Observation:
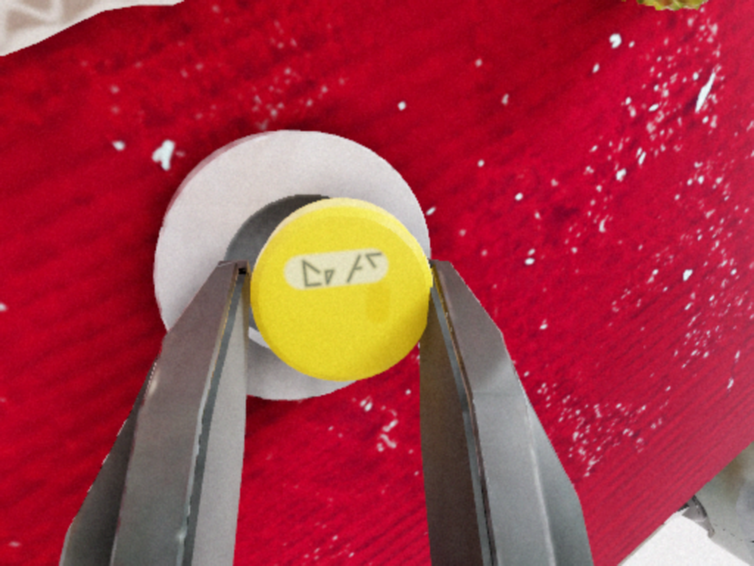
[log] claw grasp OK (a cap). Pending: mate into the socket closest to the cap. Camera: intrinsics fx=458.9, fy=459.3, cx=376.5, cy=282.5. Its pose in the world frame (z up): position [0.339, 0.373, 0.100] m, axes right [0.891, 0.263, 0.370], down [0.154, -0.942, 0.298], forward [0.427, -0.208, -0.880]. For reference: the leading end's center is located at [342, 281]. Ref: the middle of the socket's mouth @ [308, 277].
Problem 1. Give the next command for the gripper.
Swing the cap's tail end 16 degrees to the right and 4 degrees toward the bottom of the picture, pivoting on its leading end. Shift the cap 5 mm to the left. Then slide it straight in.
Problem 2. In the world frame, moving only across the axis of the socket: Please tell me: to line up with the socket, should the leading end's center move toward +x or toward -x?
-x
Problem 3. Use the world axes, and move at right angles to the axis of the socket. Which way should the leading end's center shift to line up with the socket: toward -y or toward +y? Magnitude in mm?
2 mm -y
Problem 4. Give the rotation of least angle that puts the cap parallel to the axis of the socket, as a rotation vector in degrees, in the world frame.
[-1, 16, 0]
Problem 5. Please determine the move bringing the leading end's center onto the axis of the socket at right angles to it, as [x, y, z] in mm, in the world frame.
[-5.2, -1.6, 0.0]
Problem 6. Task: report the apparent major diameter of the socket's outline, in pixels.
167
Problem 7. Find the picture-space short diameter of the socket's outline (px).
154
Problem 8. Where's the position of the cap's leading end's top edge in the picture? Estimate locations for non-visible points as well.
[339, 197]
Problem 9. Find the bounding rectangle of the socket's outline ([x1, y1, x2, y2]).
[221, 194, 384, 353]
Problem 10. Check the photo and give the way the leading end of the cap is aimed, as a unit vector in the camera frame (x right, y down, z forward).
[-0.10, -0.26, 0.96]
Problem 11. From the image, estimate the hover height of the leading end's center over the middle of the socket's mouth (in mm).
5
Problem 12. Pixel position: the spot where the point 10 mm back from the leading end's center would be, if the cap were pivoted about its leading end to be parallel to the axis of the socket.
[359, 298]
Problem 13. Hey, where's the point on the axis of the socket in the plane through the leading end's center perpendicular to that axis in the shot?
[314, 285]
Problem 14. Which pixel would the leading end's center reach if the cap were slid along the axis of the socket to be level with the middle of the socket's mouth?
[334, 274]
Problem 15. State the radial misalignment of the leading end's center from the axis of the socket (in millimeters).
5
